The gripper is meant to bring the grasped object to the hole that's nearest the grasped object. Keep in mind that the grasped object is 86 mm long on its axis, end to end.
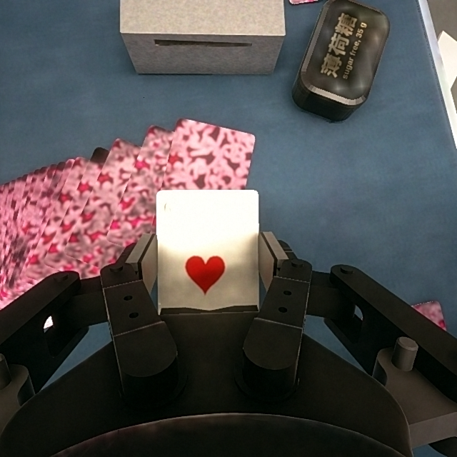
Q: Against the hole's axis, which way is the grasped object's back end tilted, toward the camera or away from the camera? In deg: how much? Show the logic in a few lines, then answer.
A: If it were straight, the grasped object would be seen about 76° from end-on
It's seen about 84° from end-on
Its back end leans 84 - 76 = 8° away from the camera, so its leading end points toward the camera
Answer: Away, 8°

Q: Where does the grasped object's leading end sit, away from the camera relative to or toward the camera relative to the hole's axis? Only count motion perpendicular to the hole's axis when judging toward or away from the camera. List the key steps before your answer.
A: Leading end at (207, 190), hole at (203, 44)
Gap along the axis ≈ 95.7 mm
Pushed straight in, it lands at (203, 31)
Its miss has a component of 13.1 px toward the camera
Scale that way ≈ 1.27 px/mm
Offset = 13.1 / 1.27 = 10.3 mm
Answer: Toward

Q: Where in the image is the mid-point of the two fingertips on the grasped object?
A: (208, 250)

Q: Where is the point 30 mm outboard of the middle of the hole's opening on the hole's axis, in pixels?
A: (204, 89)

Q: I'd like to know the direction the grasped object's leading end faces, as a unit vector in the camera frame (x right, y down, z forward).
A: [-0.01, -1.00, -0.04]

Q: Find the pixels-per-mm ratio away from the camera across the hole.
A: 1.2

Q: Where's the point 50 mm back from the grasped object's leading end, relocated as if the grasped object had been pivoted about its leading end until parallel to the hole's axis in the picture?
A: (210, 281)

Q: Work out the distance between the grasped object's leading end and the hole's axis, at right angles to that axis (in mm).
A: 10.3 mm
